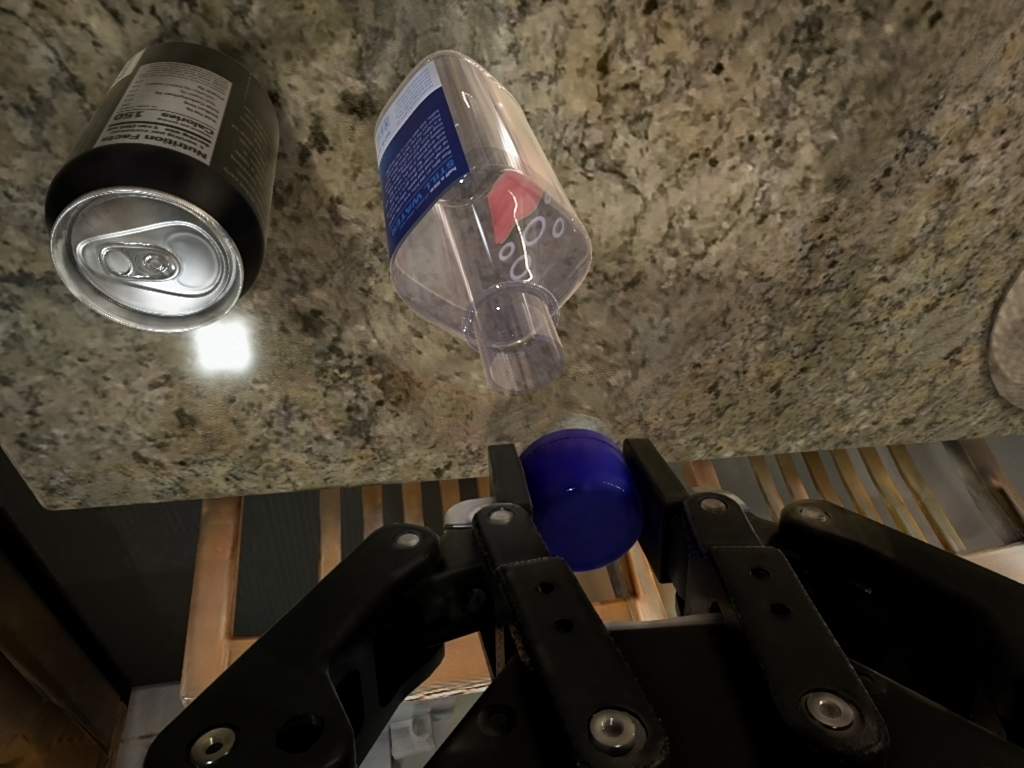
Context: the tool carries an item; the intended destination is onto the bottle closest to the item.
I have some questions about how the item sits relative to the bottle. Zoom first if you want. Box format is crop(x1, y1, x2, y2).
crop(380, 220, 740, 580)
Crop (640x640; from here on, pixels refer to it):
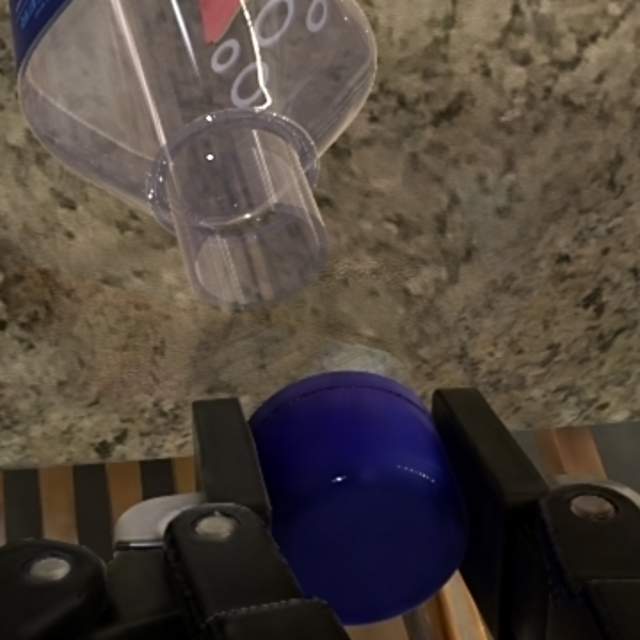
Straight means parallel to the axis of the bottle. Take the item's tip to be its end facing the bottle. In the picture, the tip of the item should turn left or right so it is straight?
left
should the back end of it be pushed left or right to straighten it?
right
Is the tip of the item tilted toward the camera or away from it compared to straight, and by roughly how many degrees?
Away from the camera, 16°
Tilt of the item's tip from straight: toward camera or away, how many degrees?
Away, 16°
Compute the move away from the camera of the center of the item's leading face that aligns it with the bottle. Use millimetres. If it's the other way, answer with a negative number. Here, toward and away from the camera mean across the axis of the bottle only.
-7
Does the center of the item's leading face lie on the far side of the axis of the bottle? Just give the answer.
yes
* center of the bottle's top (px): x=258, y=259
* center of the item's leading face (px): x=335, y=454
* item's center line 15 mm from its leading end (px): x=354, y=520
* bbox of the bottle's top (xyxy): [185, 202, 329, 310]
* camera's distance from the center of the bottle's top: 18.9 cm
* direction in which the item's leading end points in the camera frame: [-0.10, -0.50, 0.86]
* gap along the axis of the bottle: 38 mm
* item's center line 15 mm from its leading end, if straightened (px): x=363, y=538
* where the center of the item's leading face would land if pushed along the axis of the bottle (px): x=279, y=281
